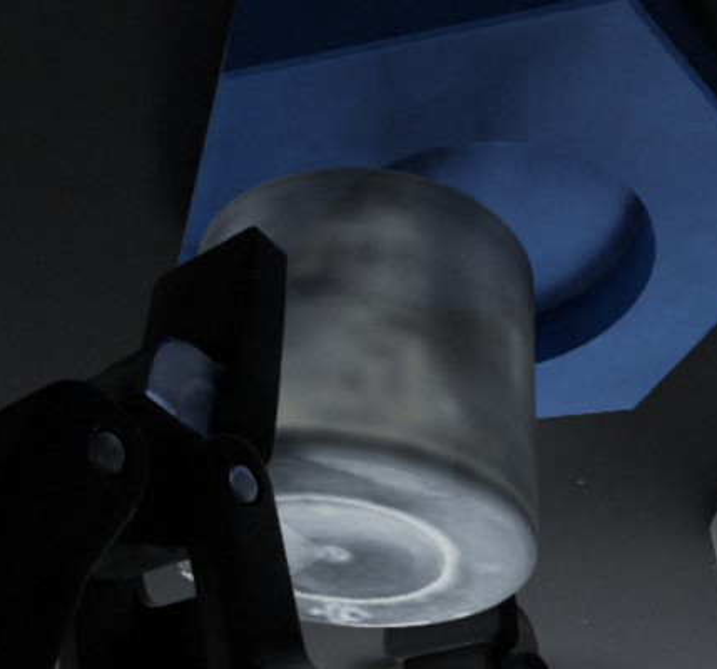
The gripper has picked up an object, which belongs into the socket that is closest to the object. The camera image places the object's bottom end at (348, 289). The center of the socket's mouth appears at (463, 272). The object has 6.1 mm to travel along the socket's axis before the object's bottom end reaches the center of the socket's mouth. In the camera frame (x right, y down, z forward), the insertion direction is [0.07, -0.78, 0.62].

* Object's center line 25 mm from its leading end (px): (333, 407)
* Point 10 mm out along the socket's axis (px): (465, 314)
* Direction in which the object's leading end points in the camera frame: [0.14, -0.79, 0.60]
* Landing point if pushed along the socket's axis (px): (349, 264)
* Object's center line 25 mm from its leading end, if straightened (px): (343, 406)
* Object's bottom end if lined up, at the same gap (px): (464, 297)
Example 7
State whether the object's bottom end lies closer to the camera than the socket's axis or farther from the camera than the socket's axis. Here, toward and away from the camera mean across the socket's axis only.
Closer
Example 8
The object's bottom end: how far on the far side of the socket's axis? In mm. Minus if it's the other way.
-3
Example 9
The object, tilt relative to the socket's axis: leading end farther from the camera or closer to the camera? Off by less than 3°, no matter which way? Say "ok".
ok
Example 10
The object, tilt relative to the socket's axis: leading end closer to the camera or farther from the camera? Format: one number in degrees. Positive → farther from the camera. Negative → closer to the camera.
-1
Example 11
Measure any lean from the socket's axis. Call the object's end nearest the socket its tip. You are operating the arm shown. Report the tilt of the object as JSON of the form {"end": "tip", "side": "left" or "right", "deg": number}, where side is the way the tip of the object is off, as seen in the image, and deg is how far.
{"end": "tip", "side": "right", "deg": 4}
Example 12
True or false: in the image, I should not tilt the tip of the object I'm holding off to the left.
False
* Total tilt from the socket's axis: 4°
